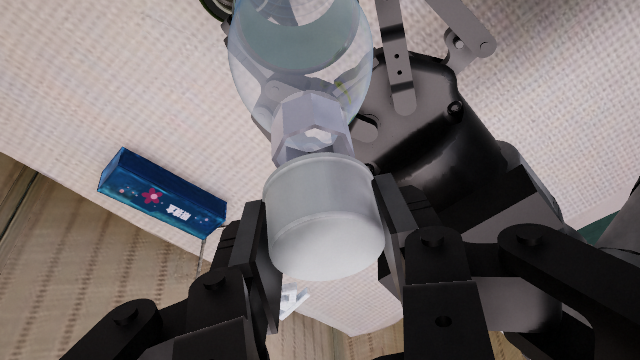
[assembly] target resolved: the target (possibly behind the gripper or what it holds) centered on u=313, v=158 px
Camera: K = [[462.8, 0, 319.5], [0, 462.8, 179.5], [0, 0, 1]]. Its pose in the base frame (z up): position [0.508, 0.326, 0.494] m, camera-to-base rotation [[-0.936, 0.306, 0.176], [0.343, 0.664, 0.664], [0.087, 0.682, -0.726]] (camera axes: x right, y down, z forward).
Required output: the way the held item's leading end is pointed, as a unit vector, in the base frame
[0.00, -0.08, -1.00]
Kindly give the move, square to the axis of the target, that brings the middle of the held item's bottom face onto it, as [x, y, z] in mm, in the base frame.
[0.2, -0.6, 0.0]
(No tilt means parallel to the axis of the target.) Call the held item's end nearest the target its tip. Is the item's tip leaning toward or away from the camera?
It's leaning toward the camera.
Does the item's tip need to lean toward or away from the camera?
It needs to lean away from the camera.
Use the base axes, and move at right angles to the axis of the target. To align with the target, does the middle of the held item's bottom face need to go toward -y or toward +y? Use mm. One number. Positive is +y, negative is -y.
-0.6
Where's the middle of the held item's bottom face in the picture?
[318, 192]
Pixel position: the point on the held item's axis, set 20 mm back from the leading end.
[327, 247]
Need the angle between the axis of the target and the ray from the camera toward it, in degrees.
41 deg
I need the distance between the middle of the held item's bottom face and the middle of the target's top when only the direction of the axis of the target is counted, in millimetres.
15.2 mm
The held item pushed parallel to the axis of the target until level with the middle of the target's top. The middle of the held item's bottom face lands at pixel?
[314, 159]
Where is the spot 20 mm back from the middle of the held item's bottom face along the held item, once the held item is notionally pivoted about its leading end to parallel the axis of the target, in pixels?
[325, 244]
